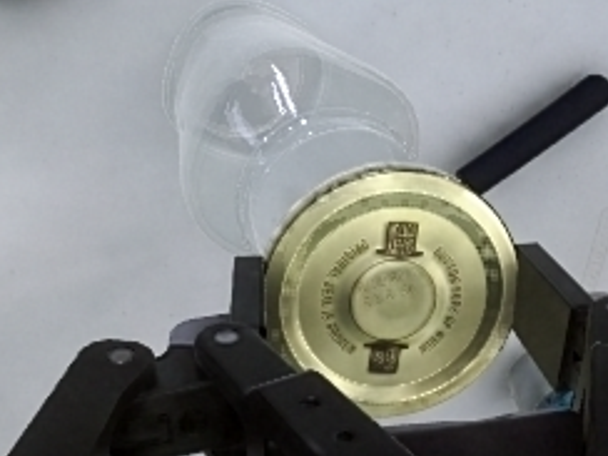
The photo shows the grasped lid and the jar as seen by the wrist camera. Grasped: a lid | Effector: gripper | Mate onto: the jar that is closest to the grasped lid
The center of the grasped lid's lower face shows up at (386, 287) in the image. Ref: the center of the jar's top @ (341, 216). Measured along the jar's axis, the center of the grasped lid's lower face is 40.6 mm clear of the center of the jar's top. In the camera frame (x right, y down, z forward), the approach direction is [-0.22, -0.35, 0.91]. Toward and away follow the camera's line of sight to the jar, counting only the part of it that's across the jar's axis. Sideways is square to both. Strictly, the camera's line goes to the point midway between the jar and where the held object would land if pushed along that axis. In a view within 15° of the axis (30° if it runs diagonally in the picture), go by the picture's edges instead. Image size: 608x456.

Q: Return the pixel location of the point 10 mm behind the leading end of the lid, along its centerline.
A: (394, 301)
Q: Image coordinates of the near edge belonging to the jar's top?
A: (290, 144)
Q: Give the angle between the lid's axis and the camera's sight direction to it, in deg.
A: 23
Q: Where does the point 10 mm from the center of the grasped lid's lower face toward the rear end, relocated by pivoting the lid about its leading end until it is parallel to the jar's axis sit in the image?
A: (401, 308)
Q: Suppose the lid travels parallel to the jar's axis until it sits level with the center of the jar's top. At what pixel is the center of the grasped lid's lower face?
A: (338, 216)
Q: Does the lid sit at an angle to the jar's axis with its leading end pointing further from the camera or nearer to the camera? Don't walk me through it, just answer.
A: Further
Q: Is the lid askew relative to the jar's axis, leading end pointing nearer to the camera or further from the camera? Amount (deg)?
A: 17° further
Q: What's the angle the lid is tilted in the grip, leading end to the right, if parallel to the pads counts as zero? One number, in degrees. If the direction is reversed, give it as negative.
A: 0
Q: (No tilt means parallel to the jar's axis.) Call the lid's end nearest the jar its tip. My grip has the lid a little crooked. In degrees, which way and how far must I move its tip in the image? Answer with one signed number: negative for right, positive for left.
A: 3°
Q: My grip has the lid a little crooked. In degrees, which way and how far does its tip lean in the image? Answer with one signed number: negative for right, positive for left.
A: -3°
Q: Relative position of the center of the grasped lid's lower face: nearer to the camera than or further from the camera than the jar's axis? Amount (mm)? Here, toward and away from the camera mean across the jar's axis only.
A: 0.6 mm nearer
